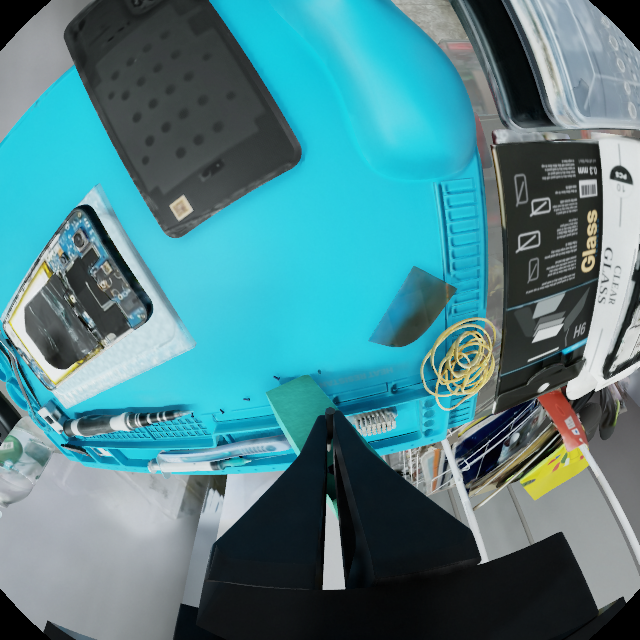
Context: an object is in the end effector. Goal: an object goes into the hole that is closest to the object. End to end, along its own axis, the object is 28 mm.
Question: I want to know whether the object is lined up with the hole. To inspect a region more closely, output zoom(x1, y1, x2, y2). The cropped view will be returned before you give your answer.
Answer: zoom(260, 380, 360, 480)
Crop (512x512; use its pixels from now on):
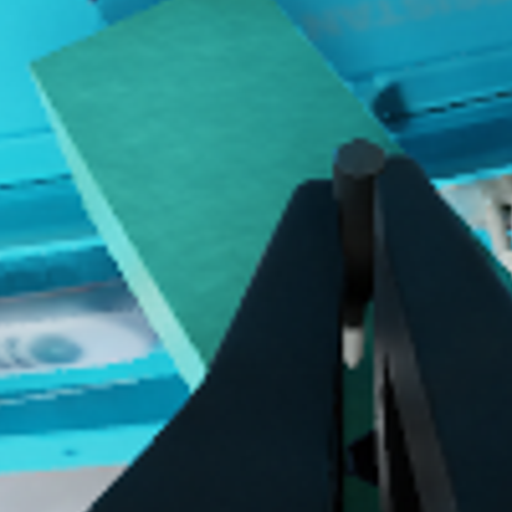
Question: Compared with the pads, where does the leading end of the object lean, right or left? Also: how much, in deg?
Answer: 1° left
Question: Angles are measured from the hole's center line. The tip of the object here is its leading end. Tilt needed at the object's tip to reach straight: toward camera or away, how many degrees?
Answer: Toward, 2°
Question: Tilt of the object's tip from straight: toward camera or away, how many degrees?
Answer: Away, 2°
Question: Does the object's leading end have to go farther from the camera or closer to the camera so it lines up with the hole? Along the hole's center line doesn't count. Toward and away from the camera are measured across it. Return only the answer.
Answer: closer
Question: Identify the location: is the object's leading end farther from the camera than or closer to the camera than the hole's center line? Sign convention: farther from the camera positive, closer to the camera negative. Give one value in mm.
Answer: 9.3
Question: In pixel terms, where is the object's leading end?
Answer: (352, 363)
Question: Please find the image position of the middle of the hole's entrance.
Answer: (375, 457)
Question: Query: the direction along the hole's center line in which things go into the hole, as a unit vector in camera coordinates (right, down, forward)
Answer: [0.17, 0.86, 0.49]
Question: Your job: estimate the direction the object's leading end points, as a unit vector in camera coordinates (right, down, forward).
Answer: [0.00, 0.86, 0.50]
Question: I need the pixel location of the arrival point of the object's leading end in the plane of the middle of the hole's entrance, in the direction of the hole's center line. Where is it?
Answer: (354, 370)
